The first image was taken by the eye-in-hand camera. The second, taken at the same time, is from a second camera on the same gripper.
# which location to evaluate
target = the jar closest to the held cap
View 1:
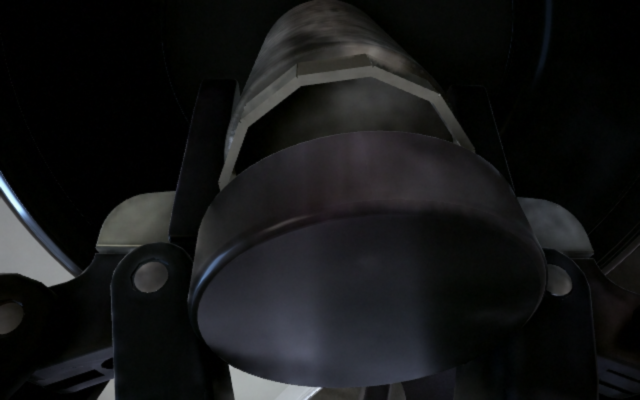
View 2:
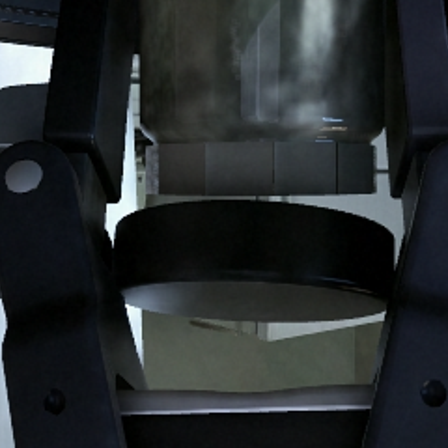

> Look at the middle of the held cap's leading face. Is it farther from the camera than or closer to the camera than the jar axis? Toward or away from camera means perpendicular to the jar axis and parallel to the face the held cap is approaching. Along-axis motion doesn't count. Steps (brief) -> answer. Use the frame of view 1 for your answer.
View 1: leading end at [357, 253], jar at [348, 196]
View 2: leading end at [256, 236], jar at [263, 193]
Let g be the gap along the axis, d the offset away from view 1's camera, and s the offset to the right in view 1
s ≈ -0.2 mm
In view 1 it looks 8.3 mm out along the axis: 0.48 g + 0.87 d = 8.3
In view 2 it looks 7.1 mm out along the axis: 1.0 g + 0.02 d - 0.01 s = 7.1
Solving: g = 7.0 mm, d = 5.7 mm
Final answer: Farther
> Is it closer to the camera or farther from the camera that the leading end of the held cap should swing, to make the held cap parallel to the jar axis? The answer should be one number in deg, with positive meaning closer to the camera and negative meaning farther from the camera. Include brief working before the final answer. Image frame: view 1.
If it were straight, the held cap would be seen about 36° from end-on
It's seen about 54° from end-on
Its back end leans 54 - 36 = 18° farther from the camera, so its leading end points closer to the camera
Final answer: -18
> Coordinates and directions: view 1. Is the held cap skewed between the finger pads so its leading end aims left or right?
Left
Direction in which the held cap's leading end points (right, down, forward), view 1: [-0.06, -0.73, 0.68]
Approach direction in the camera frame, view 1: [-0.03, -0.48, 0.87]
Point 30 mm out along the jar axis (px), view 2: [263, 369]
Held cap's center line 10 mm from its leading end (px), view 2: [253, 298]
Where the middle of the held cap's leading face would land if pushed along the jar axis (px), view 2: [256, 193]
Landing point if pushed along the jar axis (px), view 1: [352, 227]
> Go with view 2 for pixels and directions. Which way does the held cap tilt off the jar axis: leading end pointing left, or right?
Right
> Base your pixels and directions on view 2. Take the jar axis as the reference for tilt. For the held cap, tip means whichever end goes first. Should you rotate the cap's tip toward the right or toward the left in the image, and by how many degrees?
Toward the left, 3°
